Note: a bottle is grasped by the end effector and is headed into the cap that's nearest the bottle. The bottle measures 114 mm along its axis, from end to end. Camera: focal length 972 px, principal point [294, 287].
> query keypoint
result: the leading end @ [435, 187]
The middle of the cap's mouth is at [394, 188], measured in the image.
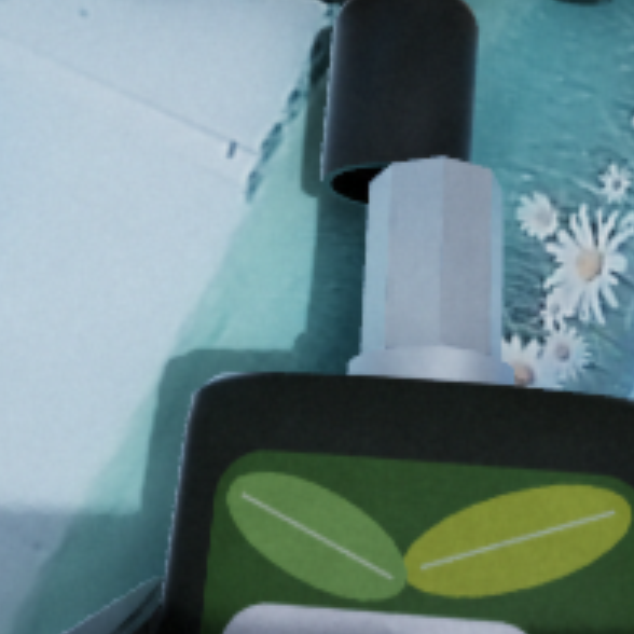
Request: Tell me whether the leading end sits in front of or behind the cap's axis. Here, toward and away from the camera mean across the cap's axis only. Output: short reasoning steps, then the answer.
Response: Leading end at [435, 187], cap at [394, 188]
Gap along the axis ≈ 4.0 mm
Pushed straight in, it lands at [437, 157]
Its miss has a component of 33.4 px toward the viewer
Scale that way ≈ 2.45 px/mm
Offset = 33.4 / 2.45 = 13.6 mm
Final answer: in front
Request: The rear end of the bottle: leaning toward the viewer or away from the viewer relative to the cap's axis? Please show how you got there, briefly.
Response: If it were straight, the bottle would be seen about 72° from end-on
It's seen about 64° from end-on
Its rear end leans 72 - 64 = 8° toward the viewer, so its leading end points away from the viewer
Final answer: toward
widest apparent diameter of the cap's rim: 128 px
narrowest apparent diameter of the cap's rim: 41 px
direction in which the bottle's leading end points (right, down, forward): [0.08, -0.94, 0.33]
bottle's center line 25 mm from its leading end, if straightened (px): [423, 383]
